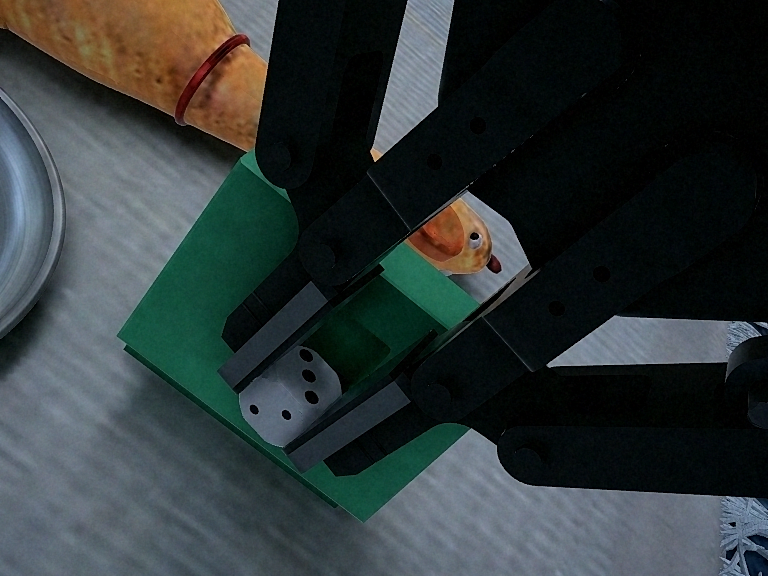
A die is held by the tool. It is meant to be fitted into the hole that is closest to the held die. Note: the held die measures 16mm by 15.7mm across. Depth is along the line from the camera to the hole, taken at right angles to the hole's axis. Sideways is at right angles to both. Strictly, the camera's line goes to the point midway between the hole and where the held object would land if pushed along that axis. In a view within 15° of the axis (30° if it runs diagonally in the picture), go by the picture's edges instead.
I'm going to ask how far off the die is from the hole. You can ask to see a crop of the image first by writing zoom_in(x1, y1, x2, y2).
zoom_in(250, 280, 460, 490)
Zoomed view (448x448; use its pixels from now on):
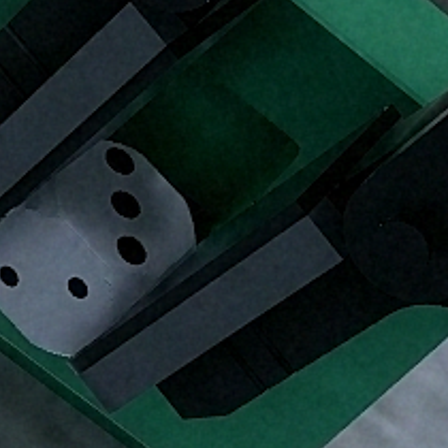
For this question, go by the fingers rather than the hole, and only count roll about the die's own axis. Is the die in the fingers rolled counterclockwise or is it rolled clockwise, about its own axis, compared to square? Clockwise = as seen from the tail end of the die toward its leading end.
Counterclockwise
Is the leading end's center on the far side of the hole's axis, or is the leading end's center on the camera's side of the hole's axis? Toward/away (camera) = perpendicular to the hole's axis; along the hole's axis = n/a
Far side
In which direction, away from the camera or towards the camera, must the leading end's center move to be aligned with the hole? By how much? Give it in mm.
3.9 mm towards
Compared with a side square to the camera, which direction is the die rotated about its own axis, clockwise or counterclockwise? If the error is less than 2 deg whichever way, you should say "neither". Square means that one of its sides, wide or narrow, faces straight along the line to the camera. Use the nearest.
Counterclockwise
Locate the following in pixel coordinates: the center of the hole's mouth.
(173, 148)
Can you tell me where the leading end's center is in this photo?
(128, 214)
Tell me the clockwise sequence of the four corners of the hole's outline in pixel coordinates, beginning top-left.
(151, 26), (305, 149), (194, 262), (47, 148)
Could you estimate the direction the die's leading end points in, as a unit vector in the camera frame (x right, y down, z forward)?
[0.45, -0.32, 0.83]
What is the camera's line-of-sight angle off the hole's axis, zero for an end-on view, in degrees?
34
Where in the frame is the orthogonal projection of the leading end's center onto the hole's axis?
(149, 192)
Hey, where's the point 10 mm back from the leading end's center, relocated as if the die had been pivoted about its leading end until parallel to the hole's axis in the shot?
(99, 266)
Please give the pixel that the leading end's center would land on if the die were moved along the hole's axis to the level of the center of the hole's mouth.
(153, 170)
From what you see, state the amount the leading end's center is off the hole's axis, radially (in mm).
4.0
